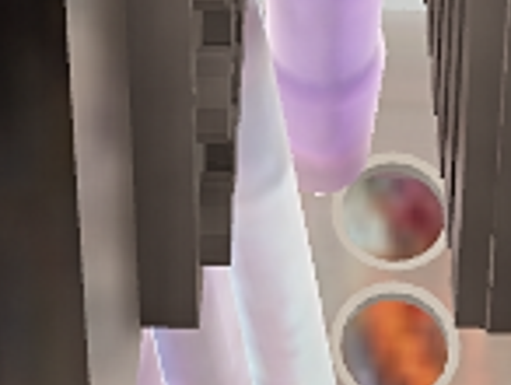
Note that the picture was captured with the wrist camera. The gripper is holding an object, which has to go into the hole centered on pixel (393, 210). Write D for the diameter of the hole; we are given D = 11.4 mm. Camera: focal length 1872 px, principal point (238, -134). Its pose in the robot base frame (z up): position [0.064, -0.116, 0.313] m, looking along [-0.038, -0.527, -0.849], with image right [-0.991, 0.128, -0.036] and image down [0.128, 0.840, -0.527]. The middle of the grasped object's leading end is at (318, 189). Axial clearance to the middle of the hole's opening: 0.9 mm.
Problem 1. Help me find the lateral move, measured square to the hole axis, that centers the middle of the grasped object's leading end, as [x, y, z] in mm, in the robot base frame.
[-7.9, 3.3, 0.0]
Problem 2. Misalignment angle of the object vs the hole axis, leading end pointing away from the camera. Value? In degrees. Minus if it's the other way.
6
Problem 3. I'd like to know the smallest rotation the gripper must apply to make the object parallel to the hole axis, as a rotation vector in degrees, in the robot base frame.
[6, -1, 0]
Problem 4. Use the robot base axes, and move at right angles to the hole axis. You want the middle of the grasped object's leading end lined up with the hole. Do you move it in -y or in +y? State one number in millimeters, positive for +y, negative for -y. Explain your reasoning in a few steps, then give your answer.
Move right ≈ 8.4 mm, along [-0.98, 0.21, 0.00]
Move away from the camera ≈ -1.6 mm, along [-0.21, -0.98, 0.00]
y: 8.4 × 0.21 + -1.6 × -0.98 = 3.3 mm
Answer: 3.3
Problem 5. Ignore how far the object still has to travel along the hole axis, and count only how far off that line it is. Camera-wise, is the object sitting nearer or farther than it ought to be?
farther
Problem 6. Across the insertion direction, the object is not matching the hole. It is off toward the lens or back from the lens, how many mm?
Back from the lens, 1.6 mm.
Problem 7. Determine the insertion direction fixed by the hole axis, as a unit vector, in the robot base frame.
[0.00, 0.00, -1.00]
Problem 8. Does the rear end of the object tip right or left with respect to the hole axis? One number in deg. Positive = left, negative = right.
-1
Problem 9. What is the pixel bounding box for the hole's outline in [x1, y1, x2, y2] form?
[341, 161, 446, 261]
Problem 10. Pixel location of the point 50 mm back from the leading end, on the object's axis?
(322, 25)
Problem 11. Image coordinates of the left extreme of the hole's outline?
(341, 207)
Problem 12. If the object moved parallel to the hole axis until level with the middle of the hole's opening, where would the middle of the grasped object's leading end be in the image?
(318, 192)
